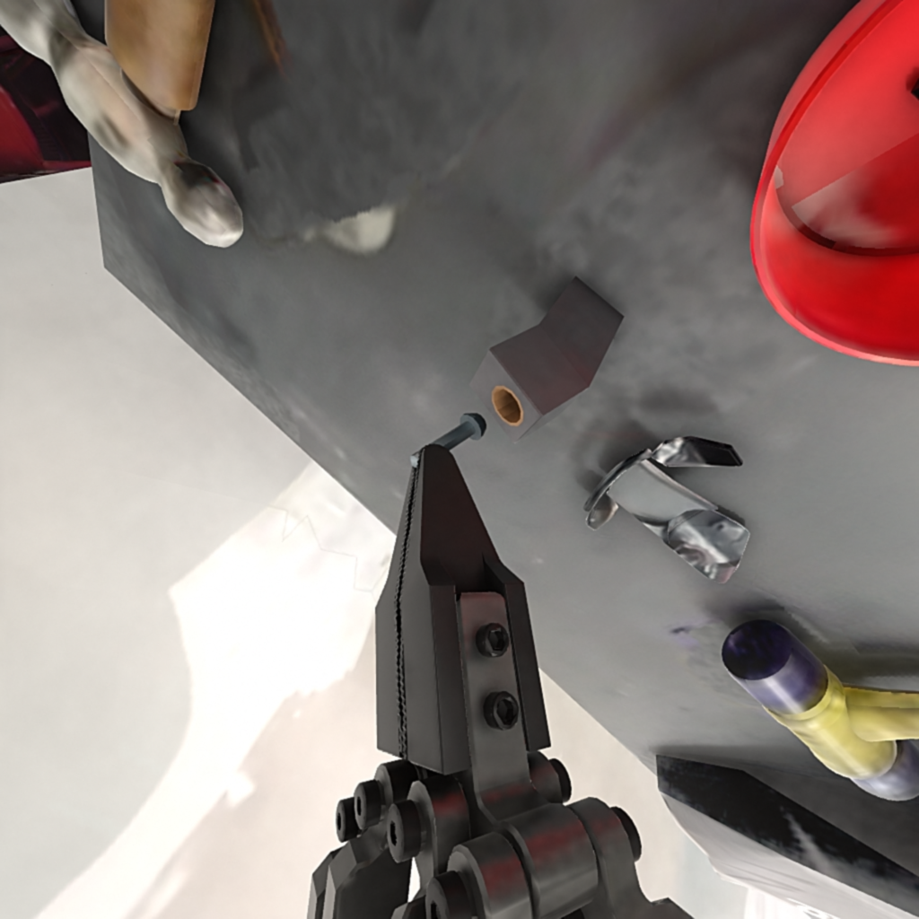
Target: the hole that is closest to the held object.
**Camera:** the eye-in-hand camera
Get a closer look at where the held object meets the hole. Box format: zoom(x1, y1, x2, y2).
zoom(380, 370, 550, 540)
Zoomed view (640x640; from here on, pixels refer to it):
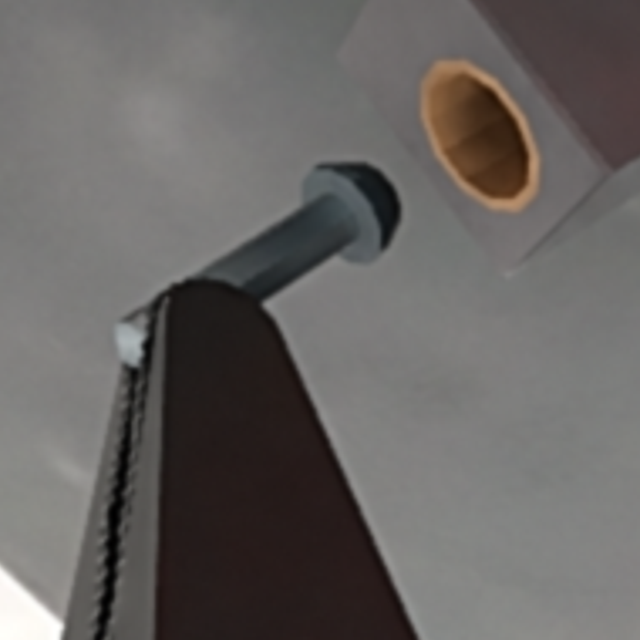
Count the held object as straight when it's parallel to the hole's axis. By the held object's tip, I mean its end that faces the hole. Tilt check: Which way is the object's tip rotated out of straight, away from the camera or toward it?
The tip is rotated 7° away from the camera.
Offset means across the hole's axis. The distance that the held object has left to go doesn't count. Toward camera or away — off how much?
5.3 mm away from the camera.
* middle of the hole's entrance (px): (478,136)
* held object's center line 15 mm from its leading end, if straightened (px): (206,292)
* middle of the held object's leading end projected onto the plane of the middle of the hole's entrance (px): (439,157)
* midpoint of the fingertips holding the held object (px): (194,255)
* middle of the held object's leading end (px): (377,193)
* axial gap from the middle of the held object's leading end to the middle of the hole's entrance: 6.0 mm
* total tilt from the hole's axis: 7 degrees
